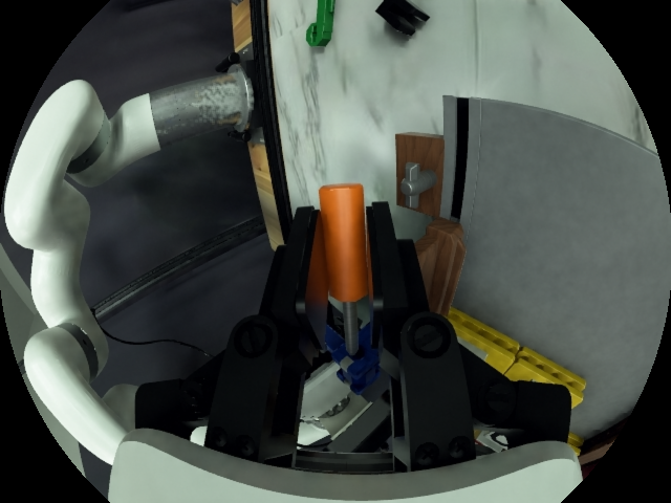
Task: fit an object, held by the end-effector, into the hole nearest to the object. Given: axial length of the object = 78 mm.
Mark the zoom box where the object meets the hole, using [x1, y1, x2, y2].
[300, 280, 410, 390]
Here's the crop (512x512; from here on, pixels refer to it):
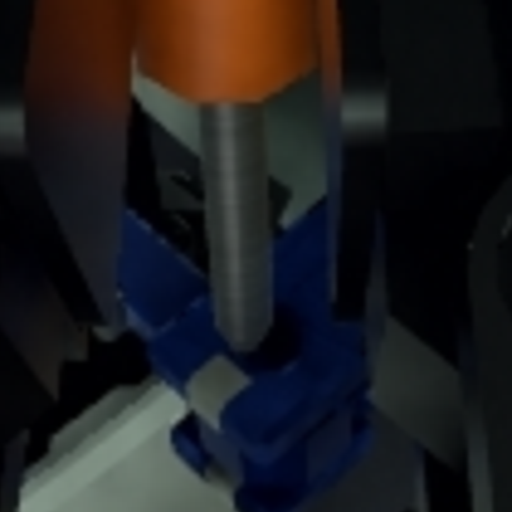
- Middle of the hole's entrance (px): (269, 338)
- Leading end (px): (245, 344)
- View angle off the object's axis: 44°
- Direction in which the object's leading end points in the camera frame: [0.08, 0.93, 0.35]
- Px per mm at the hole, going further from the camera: 7.8
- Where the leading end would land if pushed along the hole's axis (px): (246, 354)
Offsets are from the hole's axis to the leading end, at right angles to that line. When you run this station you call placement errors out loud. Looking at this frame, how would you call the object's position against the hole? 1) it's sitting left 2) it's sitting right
1
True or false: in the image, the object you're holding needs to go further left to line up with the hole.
False
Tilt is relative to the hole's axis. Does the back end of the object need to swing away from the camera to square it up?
No
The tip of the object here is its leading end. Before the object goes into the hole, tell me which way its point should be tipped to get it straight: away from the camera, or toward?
Away
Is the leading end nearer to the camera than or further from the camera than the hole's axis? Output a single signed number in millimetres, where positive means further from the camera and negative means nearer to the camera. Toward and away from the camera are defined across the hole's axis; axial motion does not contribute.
-1.8
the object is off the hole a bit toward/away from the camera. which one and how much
toward, 1.8 mm
